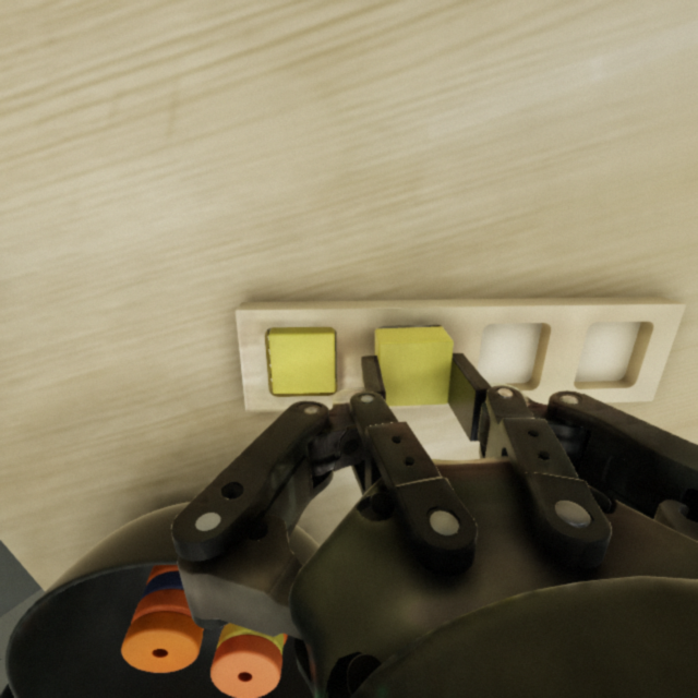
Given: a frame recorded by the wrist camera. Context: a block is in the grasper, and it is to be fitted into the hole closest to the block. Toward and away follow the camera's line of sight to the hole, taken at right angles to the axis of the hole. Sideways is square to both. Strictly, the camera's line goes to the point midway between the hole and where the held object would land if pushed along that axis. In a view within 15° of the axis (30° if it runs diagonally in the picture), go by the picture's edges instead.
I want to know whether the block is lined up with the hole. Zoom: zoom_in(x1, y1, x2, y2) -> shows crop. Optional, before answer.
zoom_in(300, 240, 480, 420)
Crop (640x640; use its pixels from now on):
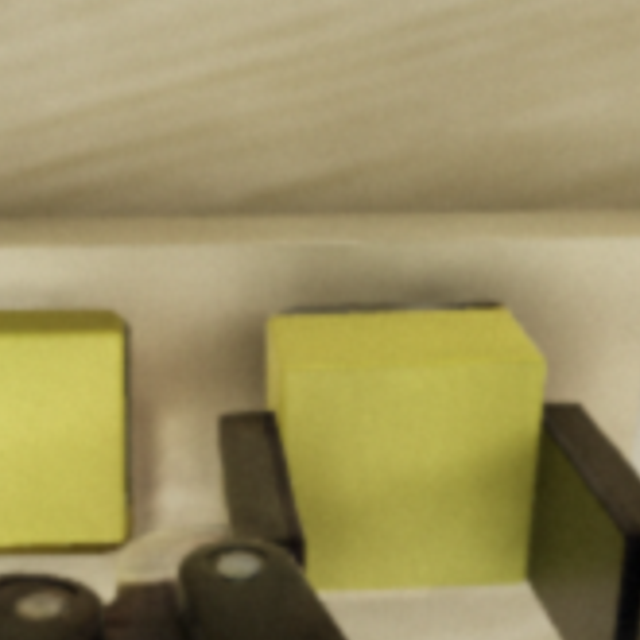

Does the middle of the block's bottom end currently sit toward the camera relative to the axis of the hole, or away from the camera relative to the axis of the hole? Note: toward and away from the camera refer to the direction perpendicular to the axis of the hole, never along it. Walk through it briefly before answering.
Leading end at (383, 419), hole at (387, 429)
Gap along the axis ≈ 7.8 mm
Pushed straight in, it lands at (371, 396)
Its miss has a component of 36.8 px toward the camera
Scale that way ≈ 6.63 px/mm
Offset = 36.8 / 6.63 = 5.6 mm
Answer: toward

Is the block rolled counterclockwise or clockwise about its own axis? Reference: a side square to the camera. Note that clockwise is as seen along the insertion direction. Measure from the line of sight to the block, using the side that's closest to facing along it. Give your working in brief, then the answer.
Across its leading end, its midline runs from (265, 423) to (500, 415)
Square to the camera, that would run from (274, 464) to (494, 373)
So it's rolled about 23° clockwise
Answer: clockwise

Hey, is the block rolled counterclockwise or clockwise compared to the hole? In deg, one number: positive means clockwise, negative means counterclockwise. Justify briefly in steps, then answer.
Across its leading end, its midline runs from (265, 423) to (500, 415)
Matched to the hole, that would run from (265, 421) to (500, 417)
So it's rolled about 1° counterclockwise
Answer: -1
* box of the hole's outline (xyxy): [261, 301, 521, 550]
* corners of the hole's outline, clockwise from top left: (268, 305), (521, 301), (496, 544), (261, 550)
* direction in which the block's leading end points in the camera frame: [-0.04, -0.40, 0.92]
